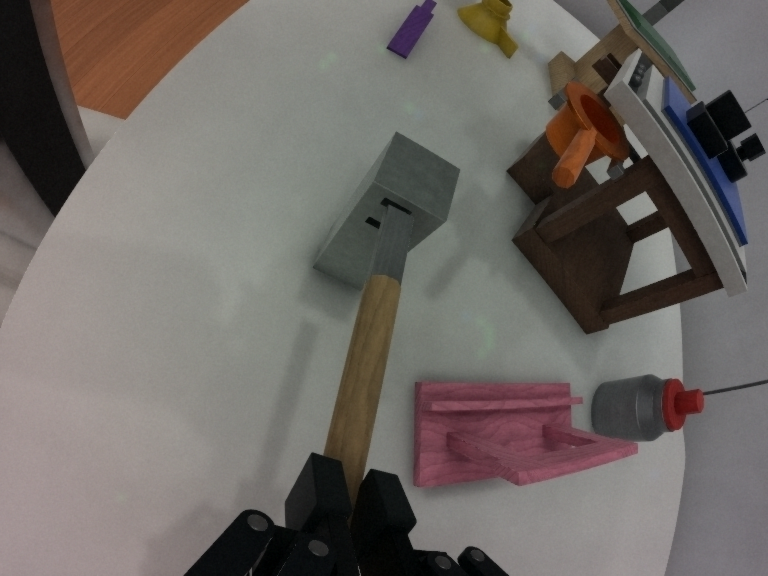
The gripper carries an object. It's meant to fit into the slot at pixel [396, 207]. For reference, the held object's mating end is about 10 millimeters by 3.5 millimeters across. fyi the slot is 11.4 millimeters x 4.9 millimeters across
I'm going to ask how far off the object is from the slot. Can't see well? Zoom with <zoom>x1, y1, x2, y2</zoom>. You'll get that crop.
<zoom>280, 160, 440, 320</zoom>
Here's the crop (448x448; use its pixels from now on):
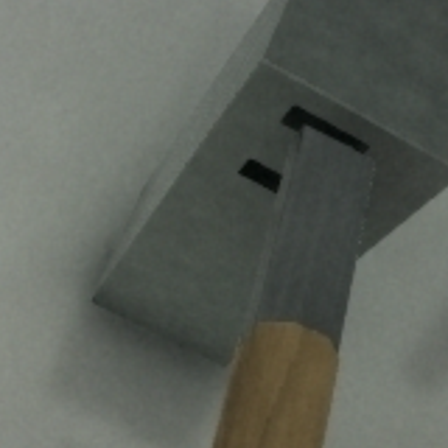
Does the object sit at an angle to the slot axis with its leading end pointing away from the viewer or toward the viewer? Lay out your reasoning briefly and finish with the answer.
If it were straight, the object would be seen about 54° from end-on
It's seen about 49° from end-on
Its tail end leans 54 - 49 = 5° toward the viewer, so its leading end points away from the viewer
Answer: away
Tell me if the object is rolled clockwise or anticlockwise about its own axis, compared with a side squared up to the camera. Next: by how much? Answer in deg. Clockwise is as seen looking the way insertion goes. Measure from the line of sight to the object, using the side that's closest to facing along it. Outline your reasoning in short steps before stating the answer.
Across its leading end, its midline runs from [297, 130] to [369, 166]
Square to the camera, that would run from [293, 139] to [374, 157]
So it's rolled about 22° clockwise
Answer: clockwise, 22°
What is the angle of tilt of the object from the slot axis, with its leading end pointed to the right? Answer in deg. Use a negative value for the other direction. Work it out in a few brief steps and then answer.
Leading end at [334, 148]
30 mm back along its center line: [286, 363]
If it were straight, that would be at [255, 364]
The difference has a component of 28.1 px to the right
At about 9.54 px/mm, that's 28.1 / 9.54 = 2.9 mm
Its tail end leans asin(2.9 / 30) = 6° that way, so its leading end points to the left
Answer: -6
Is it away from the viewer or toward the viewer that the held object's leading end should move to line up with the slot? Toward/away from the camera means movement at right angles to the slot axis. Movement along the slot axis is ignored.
away
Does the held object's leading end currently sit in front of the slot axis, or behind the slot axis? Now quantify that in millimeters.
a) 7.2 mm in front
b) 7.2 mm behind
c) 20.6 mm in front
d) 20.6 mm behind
a
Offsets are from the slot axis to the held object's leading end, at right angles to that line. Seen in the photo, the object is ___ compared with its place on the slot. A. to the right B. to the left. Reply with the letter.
A
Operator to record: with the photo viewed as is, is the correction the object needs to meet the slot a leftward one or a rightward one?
Leftward
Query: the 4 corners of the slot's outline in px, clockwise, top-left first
[294, 104], [371, 146], [354, 163], [279, 122]
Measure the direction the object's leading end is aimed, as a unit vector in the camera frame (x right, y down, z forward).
[0.19, -0.85, 0.49]
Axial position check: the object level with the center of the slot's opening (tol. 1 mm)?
no
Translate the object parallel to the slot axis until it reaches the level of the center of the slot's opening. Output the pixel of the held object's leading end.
[349, 106]
